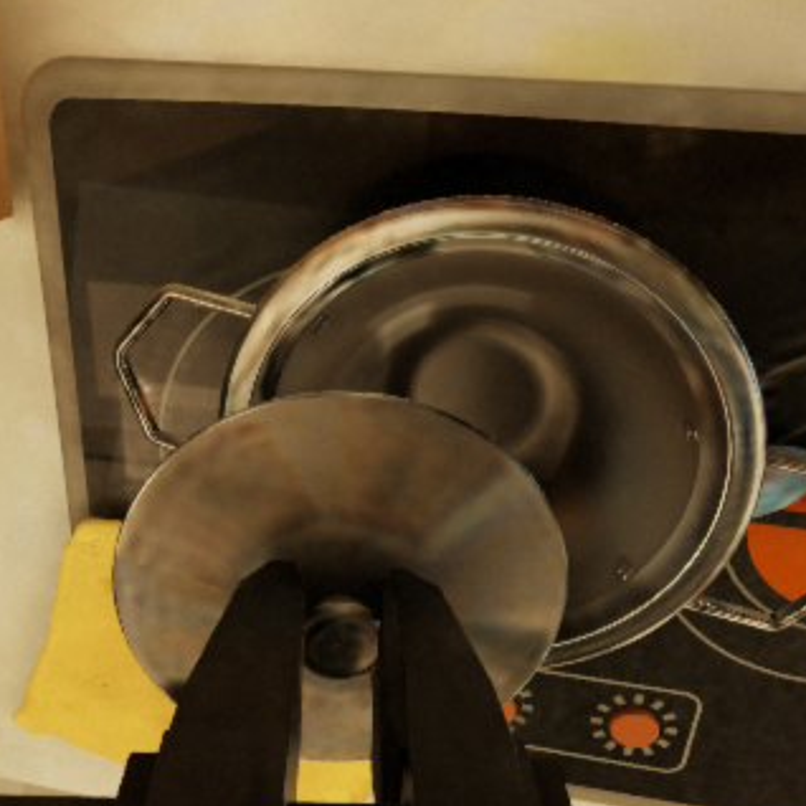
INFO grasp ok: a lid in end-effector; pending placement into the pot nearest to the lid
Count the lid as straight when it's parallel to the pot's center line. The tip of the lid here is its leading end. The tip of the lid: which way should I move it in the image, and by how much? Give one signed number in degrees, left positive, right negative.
-10°
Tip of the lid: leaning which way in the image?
Left
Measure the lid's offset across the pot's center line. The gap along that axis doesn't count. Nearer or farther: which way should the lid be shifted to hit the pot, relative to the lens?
Nearer
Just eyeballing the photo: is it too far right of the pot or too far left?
It's too far left.
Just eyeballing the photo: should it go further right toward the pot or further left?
It should go further right.
